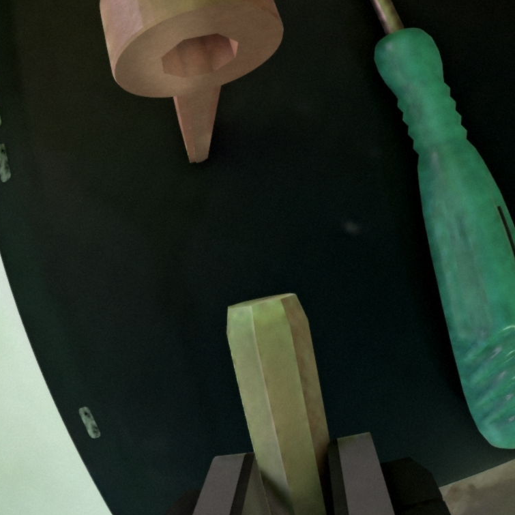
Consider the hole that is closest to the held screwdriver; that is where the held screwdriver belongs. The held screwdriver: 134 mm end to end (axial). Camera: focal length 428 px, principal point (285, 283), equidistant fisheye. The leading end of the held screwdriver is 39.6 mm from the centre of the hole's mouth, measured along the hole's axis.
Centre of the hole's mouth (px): (199, 57)
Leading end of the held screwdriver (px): (260, 300)
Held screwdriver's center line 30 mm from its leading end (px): (301, 488)
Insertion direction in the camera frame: [-0.29, -0.95, -0.06]
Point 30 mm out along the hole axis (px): (252, 232)
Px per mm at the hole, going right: 6.3
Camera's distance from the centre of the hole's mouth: 7.2 cm
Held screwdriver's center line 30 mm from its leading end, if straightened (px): (319, 482)
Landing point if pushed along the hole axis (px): (186, 50)
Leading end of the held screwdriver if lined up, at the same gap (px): (271, 294)
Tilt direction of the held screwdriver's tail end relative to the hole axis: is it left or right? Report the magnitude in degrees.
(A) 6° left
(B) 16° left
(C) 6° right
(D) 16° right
A
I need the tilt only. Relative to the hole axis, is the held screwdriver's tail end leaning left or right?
Left
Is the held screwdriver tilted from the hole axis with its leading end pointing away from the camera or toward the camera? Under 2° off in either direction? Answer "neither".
neither
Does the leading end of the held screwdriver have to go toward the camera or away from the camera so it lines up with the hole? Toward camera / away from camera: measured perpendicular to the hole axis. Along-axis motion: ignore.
Away
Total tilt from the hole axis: 6°
